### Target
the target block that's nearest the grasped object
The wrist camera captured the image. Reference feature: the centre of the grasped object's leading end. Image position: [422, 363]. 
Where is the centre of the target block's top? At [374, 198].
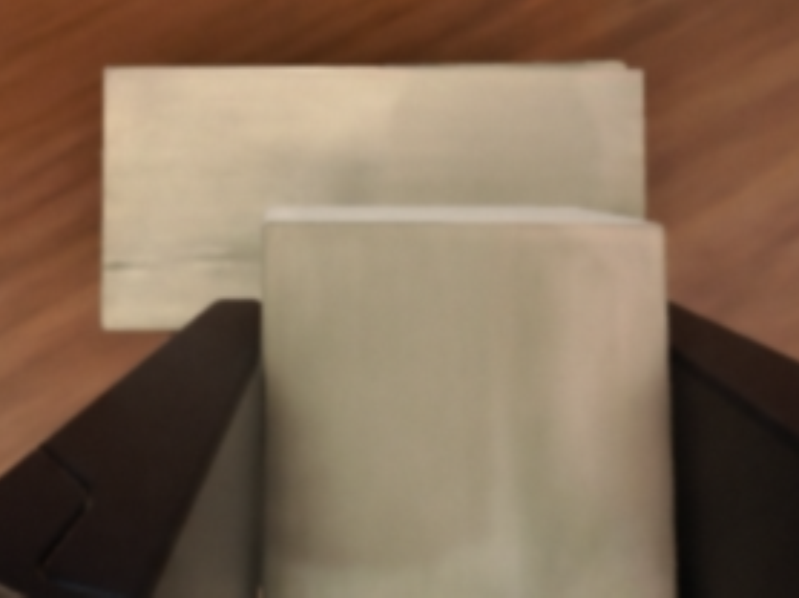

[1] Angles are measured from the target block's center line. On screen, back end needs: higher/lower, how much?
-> Lower, 2°

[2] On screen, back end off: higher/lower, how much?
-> Higher, 2°

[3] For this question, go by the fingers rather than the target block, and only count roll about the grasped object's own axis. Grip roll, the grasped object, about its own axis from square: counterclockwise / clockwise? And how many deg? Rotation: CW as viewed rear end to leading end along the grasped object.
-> 0°

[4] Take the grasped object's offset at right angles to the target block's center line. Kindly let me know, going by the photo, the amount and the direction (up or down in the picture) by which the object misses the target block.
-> Down, 14.1 mm

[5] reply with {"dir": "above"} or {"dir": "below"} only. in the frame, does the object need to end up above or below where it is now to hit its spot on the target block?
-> {"dir": "above"}

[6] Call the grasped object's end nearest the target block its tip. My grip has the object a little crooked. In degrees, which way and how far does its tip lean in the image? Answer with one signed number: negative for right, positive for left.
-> -3°

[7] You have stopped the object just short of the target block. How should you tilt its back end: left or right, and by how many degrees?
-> Right, 3°

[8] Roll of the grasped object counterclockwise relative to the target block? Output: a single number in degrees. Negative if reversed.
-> 0
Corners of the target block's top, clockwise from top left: [102, 64], [646, 67], [649, 334], [99, 331]
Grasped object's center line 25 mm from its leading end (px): [458, 416]
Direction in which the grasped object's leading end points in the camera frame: [0.05, 0.09, 0.99]
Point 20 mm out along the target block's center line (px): [400, 211]

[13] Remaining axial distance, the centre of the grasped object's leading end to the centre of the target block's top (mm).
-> Hard to tell when looking along the axis: probably 9 to 24 mm. A look from the side would help.
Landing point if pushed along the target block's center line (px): [392, 327]
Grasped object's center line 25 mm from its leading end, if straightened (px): [475, 427]
